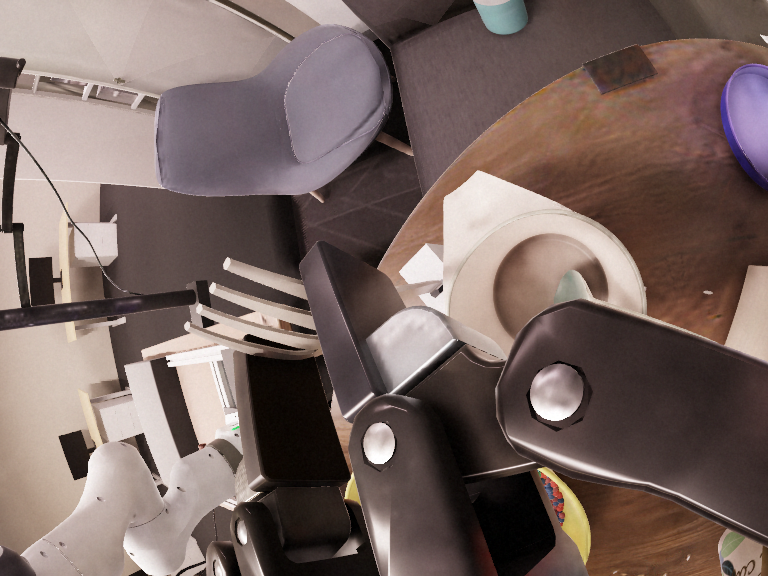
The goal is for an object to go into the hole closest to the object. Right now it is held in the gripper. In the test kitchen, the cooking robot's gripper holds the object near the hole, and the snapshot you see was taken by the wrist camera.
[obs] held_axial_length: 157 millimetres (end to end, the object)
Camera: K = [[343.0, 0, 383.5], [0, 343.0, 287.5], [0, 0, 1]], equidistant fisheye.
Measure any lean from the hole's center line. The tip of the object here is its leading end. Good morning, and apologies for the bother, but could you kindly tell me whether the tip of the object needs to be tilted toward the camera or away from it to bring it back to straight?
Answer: Toward
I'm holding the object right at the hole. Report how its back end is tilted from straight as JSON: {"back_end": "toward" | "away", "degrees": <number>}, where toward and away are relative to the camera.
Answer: {"back_end": "toward", "degrees": 8}
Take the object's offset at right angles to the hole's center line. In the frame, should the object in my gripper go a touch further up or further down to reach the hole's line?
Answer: down
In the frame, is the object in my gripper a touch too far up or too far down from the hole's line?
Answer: up
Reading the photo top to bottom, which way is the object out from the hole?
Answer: Toward the top
